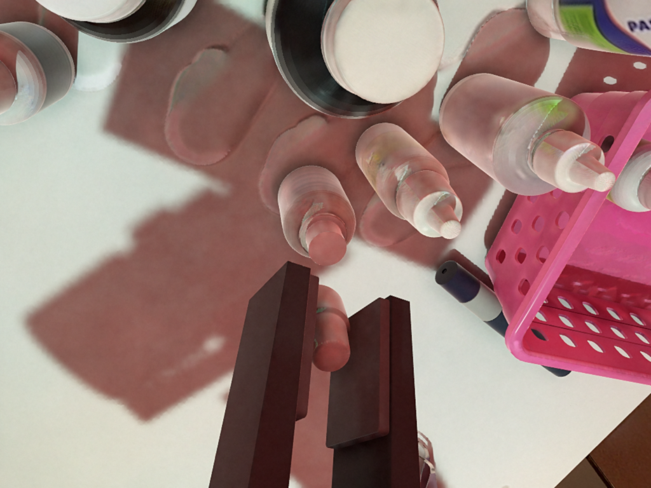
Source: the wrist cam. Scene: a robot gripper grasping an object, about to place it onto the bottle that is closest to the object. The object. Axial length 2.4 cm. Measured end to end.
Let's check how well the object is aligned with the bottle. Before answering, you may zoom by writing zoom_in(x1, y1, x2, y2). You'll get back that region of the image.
zoom_in(220, 120, 450, 350)
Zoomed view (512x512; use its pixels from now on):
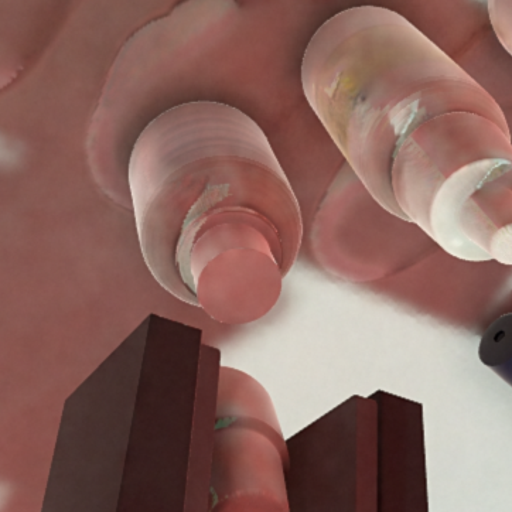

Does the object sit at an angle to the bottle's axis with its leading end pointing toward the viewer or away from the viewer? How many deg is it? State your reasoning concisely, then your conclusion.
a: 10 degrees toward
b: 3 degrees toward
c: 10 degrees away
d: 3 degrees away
Leading end at [205, 427]
10 mm back along its center line: [221, 465]
If it were straight, that would be at [214, 471]
The difference has a component of 3.8 px toward the viewer
At about 6.17 px/mm, that's 3.8 / 6.17 = 0.6 mm
Its rear end leans asin(0.6 / 10) = 3° that way, so its leading end points away from the viewer
=> d

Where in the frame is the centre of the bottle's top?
[239, 287]

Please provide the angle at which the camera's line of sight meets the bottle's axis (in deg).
29 degrees

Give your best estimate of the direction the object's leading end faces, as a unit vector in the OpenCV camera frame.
[-0.24, -0.37, 0.90]

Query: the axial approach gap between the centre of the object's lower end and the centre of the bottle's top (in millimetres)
35.5 mm

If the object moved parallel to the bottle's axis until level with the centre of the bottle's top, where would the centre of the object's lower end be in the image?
[179, 304]

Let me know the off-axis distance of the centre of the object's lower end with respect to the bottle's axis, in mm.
10.4 mm
